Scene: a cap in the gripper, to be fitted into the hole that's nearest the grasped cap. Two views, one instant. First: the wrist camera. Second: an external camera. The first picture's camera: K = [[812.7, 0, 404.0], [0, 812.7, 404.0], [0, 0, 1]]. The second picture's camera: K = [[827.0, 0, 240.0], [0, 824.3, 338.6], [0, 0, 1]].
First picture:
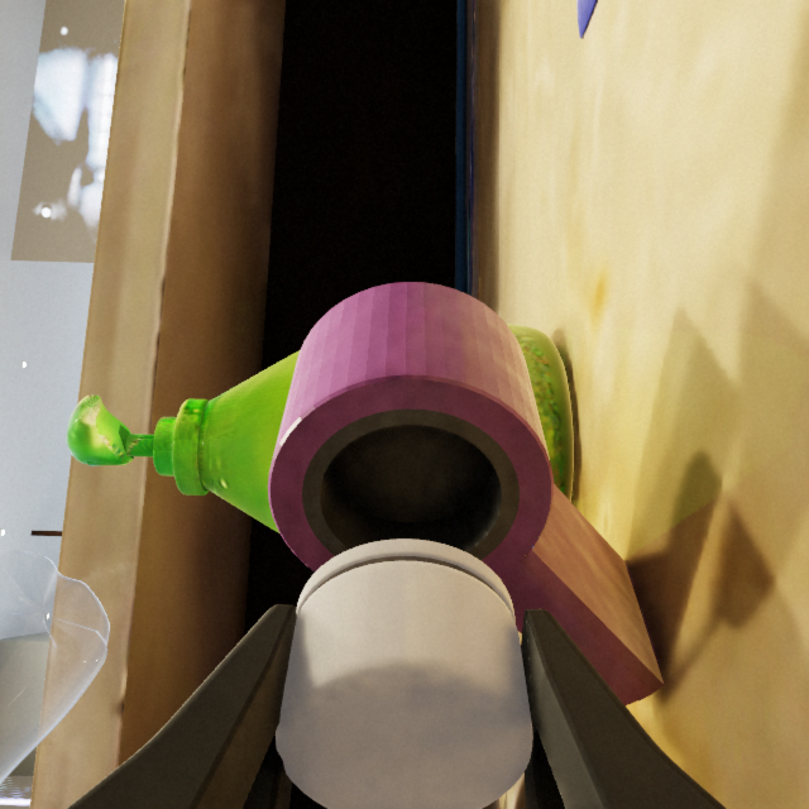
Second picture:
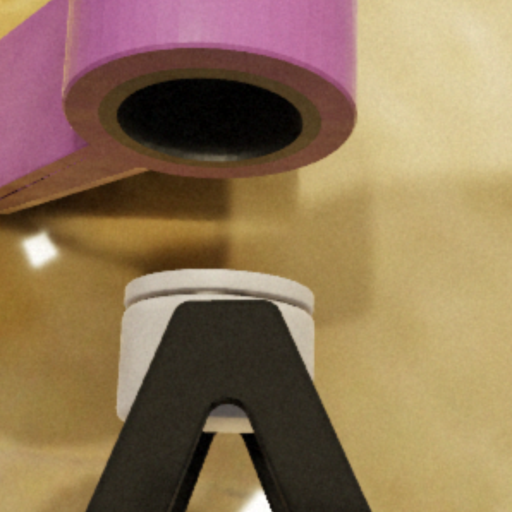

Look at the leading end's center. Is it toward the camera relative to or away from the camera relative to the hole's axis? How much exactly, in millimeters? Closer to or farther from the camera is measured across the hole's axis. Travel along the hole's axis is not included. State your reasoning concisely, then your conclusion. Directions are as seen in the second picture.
The second picture: leading end at [219, 293], hole at [210, 124]
The first picture: leading end at [405, 619], hole at [410, 500]
Let g be the gap along the axis, d the offset away from the second picture's camera, and s the offset to the right in the second picture
s ≈ 2.7 mm
In the second picture it looks 26.8 mm out along the axis: 0.9 g + 0.43 d = 26.8
In the first picture it looks -0.8 mm across the axis (right is positive): 1.0 d + 0.03 s = -0.8
Solving: g = 30.2 mm, d = -0.9 mm
=> 0.9 mm toward
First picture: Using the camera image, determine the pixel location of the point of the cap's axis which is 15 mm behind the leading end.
[404, 710]
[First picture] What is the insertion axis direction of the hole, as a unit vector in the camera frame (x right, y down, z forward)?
[0.01, -0.53, 0.85]
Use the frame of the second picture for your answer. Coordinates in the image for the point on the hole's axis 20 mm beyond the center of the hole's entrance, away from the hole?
[205, 236]
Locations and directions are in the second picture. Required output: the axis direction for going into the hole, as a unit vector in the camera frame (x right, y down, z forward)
[0.03, -0.98, 0.19]
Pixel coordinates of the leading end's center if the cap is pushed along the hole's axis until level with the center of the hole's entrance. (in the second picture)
[225, 122]
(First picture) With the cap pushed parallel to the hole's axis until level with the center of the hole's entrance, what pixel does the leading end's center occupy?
[406, 488]
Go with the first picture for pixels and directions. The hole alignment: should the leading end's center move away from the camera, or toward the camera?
Away
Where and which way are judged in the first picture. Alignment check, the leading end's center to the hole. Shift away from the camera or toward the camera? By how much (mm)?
2.7 mm away
